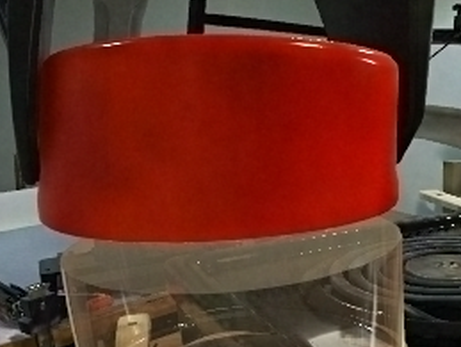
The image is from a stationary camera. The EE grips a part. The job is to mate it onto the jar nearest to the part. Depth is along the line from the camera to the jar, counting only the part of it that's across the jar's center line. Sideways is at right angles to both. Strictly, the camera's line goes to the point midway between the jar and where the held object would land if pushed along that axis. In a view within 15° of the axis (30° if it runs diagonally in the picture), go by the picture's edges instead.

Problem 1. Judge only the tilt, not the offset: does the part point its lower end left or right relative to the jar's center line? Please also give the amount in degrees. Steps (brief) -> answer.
Lower end at (218, 200)
20 mm back along its center line: (218, 69)
If it were straight, that would be at (217, 69)
The difference has a component of 0.9 px right
At about 6.36 px/mm, that's 0.9 / 6.36 = 0.1 mm
Its back end leans asin(0.1 / 20) = 0° that way
Final answer: 0°

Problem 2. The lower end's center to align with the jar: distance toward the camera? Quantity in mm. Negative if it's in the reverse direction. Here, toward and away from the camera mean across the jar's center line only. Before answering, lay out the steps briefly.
Lower end at (218, 200), jar at (229, 234)
Gap along the axis ≈ 4.0 mm
Pushed straight on, it lands at (220, 225)
Its miss has a component of 9.1 px away from the camera
Scale that way ≈ 1.39 px/mm
Offset = 9.1 / 1.39 = 6.5 mm
Final answer: 6.5
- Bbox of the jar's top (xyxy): [58, 204, 402, 291]
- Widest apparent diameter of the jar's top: 345 px
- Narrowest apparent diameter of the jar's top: 84 px
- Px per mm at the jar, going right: 6.6
